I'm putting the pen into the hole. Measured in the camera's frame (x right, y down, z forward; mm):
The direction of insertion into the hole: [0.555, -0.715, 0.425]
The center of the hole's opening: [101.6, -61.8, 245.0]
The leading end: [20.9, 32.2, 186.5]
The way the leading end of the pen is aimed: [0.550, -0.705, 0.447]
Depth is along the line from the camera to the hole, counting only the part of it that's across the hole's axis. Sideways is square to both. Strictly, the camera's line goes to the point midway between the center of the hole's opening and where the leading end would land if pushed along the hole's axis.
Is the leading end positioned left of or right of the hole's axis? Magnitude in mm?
Left, 5.9 mm
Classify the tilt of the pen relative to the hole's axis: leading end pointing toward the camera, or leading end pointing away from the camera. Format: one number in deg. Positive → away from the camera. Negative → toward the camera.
1
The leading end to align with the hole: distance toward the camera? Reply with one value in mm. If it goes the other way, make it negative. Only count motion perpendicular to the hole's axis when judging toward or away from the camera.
-1.6
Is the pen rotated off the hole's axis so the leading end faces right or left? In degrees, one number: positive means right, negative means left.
0
